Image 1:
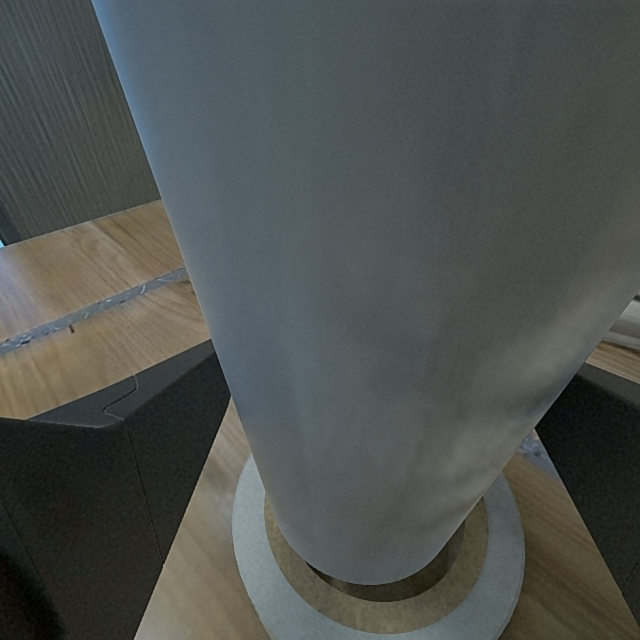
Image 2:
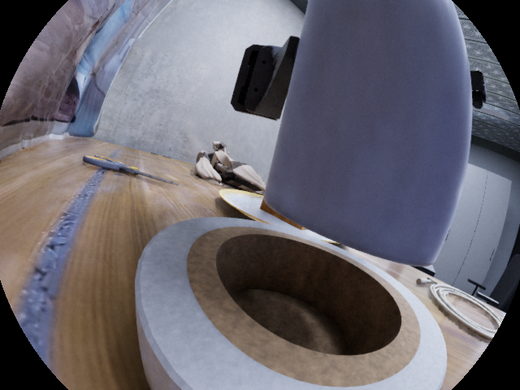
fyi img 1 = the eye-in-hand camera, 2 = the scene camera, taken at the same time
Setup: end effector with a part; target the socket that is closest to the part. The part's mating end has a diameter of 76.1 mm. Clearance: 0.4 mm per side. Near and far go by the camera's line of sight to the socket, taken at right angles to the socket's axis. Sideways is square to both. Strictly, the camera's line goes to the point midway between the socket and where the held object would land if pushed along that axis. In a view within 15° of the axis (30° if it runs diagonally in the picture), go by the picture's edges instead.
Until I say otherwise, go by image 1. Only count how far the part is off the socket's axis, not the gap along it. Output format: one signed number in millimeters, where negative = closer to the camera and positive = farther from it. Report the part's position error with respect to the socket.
-5.1

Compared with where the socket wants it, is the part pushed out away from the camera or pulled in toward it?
Pulled in

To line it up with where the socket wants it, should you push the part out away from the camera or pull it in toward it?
Push out

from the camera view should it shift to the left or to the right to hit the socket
to the right
